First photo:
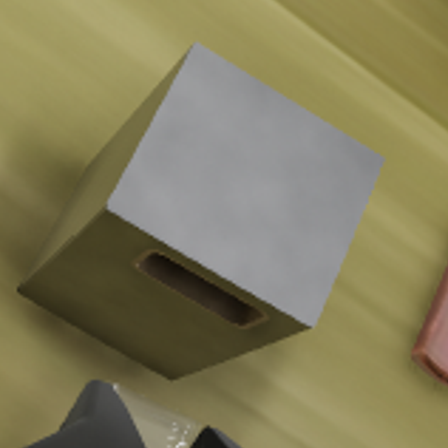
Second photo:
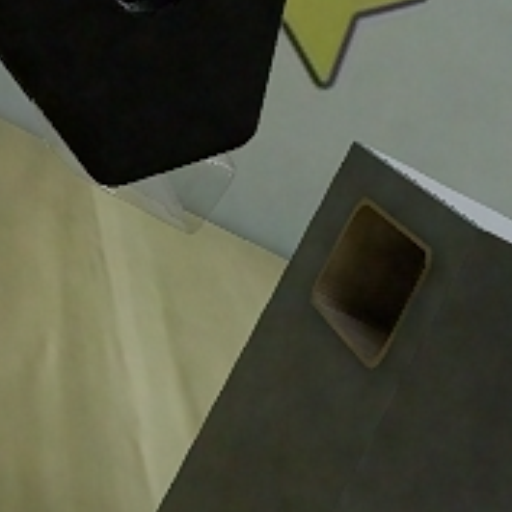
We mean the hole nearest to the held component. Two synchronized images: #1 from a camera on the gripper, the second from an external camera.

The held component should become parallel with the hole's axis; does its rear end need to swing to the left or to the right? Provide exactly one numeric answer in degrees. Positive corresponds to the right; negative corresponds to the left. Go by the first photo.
-7
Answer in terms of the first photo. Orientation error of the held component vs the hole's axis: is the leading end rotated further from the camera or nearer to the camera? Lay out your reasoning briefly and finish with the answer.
If it were straight, the held component would be seen about 77° from end-on
It's seen about 75° from end-on
Its rear end leans 77 - 75 = 2° nearer to the camera, so its leading end points further from the camera
Final answer: further
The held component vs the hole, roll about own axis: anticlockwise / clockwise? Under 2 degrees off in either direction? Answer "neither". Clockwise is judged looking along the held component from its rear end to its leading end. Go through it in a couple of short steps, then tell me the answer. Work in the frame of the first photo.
Across its leading end, its midline runs from (98, 382) to (192, 424)
Matched to the hole, that would run from (96, 383) to (196, 424)
So it's rolled about 8° clockwise
Final answer: clockwise
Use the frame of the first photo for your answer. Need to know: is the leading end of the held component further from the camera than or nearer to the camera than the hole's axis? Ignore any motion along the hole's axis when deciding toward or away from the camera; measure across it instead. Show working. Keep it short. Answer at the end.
The first photo: leading end at (146, 404), hole at (199, 290)
The second photo: leading end at (195, 169), hole at (367, 277)
Let g be the gap along the axis, d the offset away from the first photo's camera, and s the offset to the right in the first photo
s ≈ 0.6 mm
In the first photo it looks 19.1 mm out along the axis: 0.94 g + 0.34 d = 19.1
In the second photo it looks -2.1 mm across the axis (down is positive): 1.0 d - 0.09 s = -2.1
Solving: g = 21.1 mm, d = -2.0 mm
Final answer: nearer
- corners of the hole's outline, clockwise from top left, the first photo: (133, 266), (155, 250), (267, 314), (239, 327)
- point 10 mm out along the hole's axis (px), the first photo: (172, 344)
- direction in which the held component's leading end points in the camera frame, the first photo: [0.31, -0.75, 0.58]
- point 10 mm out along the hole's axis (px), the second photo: (282, 236)
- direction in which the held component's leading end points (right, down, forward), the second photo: [0.75, 0.51, 0.42]
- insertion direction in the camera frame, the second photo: [0.82, 0.47, 0.32]
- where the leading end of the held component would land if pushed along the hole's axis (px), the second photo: (377, 258)
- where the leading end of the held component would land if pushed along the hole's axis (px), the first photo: (204, 288)
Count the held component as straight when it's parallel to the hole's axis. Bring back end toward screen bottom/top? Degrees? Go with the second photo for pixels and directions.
Toward screen bottom, 2°
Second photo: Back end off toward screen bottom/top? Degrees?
Toward screen top, 2°
